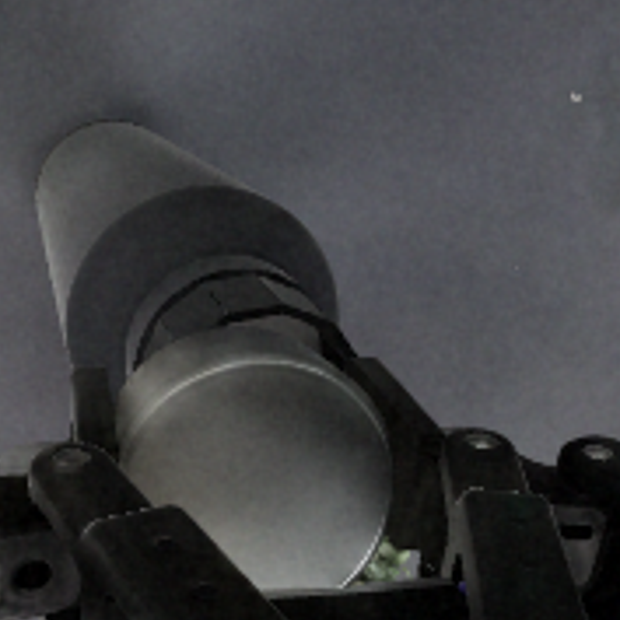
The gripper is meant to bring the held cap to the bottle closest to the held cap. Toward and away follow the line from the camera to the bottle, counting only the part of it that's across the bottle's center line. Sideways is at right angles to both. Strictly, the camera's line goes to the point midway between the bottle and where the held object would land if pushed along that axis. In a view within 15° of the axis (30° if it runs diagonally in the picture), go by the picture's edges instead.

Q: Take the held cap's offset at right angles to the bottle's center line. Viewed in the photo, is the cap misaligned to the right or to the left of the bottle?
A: Left

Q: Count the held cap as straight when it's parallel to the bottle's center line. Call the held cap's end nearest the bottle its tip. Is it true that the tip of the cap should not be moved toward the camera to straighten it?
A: No
